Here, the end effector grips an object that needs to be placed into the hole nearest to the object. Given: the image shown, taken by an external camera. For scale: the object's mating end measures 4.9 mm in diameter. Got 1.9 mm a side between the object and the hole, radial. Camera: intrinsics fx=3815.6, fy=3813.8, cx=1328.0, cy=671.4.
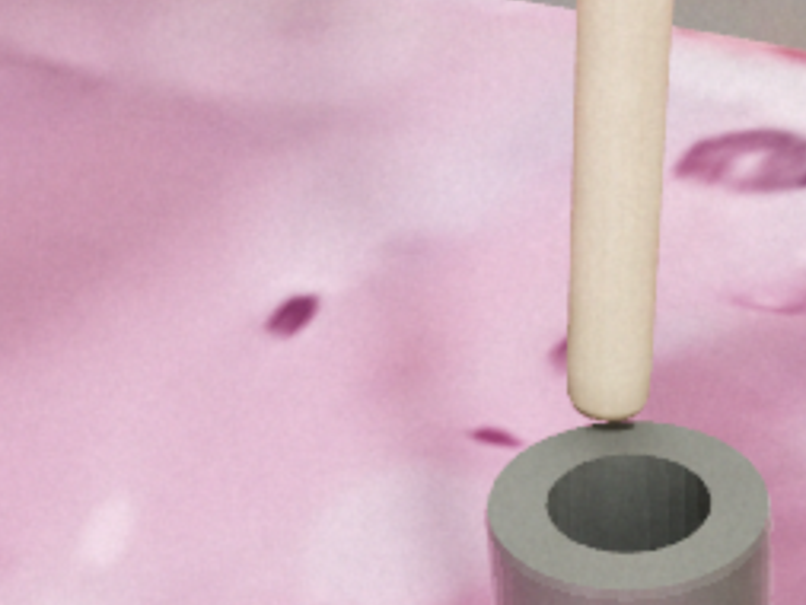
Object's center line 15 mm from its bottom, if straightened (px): x=598, y=177
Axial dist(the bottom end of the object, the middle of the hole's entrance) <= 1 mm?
Yes
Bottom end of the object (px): x=607, y=409
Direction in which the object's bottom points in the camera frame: [-0.14, 0.83, 0.54]
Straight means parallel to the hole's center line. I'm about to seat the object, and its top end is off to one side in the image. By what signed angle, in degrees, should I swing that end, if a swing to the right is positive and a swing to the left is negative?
-4.0°
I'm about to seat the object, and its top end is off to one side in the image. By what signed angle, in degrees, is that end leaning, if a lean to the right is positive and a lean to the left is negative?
4.0°
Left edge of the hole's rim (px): x=545, y=505
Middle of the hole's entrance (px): x=629, y=502
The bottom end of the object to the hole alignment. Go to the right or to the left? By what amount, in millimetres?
Right, 1 mm
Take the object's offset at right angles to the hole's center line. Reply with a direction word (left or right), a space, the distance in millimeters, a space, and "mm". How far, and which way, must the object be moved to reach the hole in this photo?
right 1 mm
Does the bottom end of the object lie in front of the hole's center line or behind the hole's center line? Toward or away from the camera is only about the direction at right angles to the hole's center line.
Behind
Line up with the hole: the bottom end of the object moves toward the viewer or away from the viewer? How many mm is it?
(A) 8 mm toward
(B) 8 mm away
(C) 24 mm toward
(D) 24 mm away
A
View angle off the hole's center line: 52.5°
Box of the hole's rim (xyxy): [545, 454, 711, 553]
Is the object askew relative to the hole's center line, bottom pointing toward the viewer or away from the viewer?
Toward
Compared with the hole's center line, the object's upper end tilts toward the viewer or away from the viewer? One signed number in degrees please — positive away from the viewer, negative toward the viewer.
6.1
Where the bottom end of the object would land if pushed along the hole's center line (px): x=607, y=415
